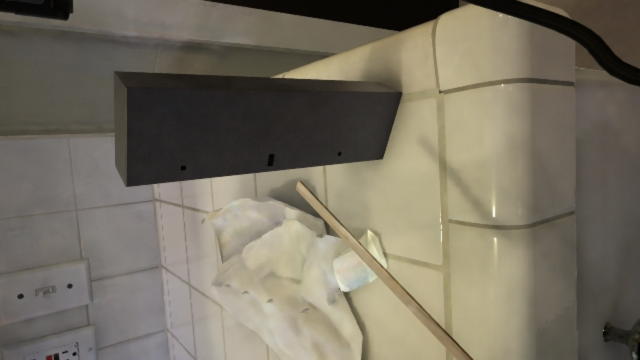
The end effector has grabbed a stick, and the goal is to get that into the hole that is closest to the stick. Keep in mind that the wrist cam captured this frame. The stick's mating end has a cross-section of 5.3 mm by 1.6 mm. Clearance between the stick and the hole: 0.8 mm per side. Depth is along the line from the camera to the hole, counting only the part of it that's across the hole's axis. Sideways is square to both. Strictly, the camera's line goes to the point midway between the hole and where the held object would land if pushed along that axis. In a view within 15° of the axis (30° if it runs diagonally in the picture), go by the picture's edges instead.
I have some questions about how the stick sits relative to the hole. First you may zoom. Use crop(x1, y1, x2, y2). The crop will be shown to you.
crop(250, 130, 360, 240)
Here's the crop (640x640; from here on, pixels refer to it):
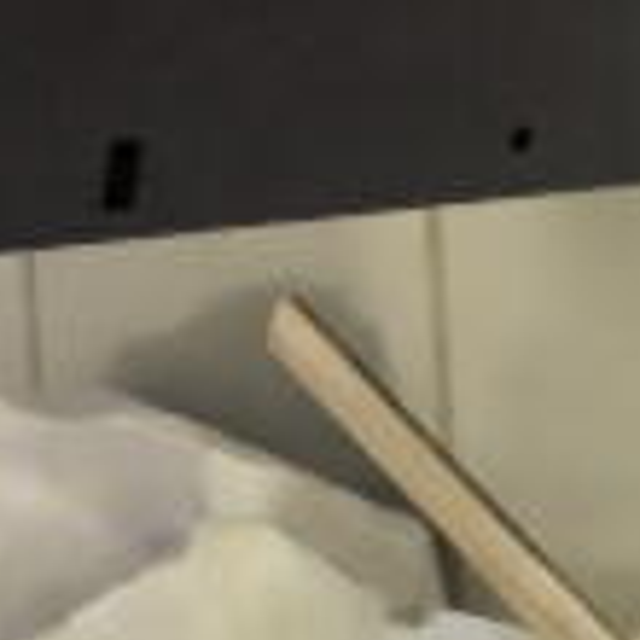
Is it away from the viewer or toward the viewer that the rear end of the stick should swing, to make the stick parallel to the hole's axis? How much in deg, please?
20° toward
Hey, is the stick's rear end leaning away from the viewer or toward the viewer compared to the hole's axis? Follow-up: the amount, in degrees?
20° away
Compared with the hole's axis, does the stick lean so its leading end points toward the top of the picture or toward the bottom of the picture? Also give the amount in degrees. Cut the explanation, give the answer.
3° up
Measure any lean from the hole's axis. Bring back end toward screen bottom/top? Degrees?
Toward screen top, 3°
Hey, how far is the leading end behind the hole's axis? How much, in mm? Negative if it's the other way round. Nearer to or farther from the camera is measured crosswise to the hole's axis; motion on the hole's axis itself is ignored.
-0.8
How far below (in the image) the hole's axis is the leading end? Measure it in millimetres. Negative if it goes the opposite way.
-0.2
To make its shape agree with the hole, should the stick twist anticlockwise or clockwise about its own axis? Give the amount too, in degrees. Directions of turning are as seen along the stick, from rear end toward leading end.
Can't tell exactly from this view: probably between 11° clockwise and 18° anticlockwise. A closer look or another angle would help.
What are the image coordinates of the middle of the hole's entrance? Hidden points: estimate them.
(122, 175)
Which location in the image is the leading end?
(278, 315)
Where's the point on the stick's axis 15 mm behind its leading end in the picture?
(402, 444)
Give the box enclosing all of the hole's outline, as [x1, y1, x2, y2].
[101, 139, 143, 211]
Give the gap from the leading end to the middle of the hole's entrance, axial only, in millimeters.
26.3
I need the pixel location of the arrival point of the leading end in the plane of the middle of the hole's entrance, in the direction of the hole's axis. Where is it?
(118, 168)
